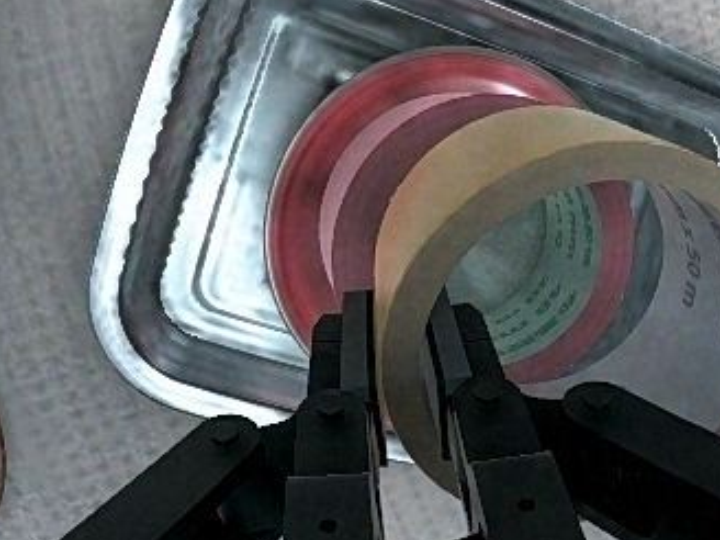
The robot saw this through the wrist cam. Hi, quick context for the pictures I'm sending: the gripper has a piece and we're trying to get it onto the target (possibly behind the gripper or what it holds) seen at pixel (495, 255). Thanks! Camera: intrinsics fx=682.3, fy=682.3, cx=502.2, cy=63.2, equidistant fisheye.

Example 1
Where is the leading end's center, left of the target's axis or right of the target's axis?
Right

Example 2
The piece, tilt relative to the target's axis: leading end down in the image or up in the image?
Up

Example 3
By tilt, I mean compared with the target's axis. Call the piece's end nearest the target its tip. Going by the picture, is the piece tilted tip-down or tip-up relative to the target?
tip-up

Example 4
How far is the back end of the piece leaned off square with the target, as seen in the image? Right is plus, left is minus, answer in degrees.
-9°

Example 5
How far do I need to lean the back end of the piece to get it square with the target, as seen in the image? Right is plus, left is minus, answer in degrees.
9°

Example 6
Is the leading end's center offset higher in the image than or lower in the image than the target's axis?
Higher

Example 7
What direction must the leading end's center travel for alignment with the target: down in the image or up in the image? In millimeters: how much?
1.9 mm down
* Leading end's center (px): [539, 266]
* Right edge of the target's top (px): [636, 241]
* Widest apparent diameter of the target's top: 316 px
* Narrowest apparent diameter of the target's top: 294 px
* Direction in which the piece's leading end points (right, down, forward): [-0.19, -0.06, 0.98]
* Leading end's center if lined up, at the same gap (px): [525, 274]
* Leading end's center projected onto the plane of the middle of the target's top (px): [507, 248]
